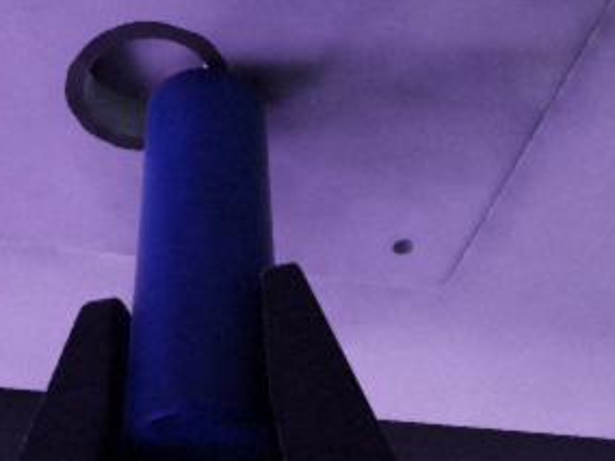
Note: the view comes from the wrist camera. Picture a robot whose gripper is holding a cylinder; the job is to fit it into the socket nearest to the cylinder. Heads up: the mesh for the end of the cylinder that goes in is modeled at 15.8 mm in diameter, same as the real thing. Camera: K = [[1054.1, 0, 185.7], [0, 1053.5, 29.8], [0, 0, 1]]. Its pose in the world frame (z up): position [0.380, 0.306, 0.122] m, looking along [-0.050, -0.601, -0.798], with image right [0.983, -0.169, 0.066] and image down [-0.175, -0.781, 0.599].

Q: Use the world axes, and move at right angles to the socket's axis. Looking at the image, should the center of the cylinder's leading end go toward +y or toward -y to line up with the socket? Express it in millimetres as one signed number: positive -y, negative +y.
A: -3.7

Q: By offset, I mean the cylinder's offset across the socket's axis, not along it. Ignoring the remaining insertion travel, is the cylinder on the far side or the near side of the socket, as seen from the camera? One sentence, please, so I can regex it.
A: It is on the far side.

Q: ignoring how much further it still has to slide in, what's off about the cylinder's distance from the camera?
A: it's too far

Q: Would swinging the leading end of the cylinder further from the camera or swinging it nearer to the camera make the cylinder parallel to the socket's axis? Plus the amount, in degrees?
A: 0 deg

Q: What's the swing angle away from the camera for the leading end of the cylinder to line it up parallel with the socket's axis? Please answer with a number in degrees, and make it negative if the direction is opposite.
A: 0

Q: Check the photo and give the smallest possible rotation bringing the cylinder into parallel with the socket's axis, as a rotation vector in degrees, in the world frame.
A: [0, 5, 0]

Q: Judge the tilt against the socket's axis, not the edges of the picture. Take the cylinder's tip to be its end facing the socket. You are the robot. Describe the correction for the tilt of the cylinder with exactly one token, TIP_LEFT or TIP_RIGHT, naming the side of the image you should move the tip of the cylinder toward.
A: TIP_LEFT

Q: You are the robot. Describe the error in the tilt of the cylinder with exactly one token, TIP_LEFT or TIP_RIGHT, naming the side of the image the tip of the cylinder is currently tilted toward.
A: TIP_RIGHT

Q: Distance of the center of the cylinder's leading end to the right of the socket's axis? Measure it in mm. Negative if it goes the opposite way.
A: 7.4

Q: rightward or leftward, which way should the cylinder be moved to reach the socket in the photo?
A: leftward

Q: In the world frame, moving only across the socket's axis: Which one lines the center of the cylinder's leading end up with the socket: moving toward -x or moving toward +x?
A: -x
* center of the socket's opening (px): [148, 89]
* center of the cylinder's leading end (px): [206, 110]
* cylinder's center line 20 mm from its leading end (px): [204, 224]
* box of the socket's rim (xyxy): [83, 38, 212, 137]
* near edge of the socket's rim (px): [142, 38]
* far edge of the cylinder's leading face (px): [209, 153]
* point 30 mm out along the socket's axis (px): [158, 265]
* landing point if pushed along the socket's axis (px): [205, 101]
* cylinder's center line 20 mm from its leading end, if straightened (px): [220, 222]
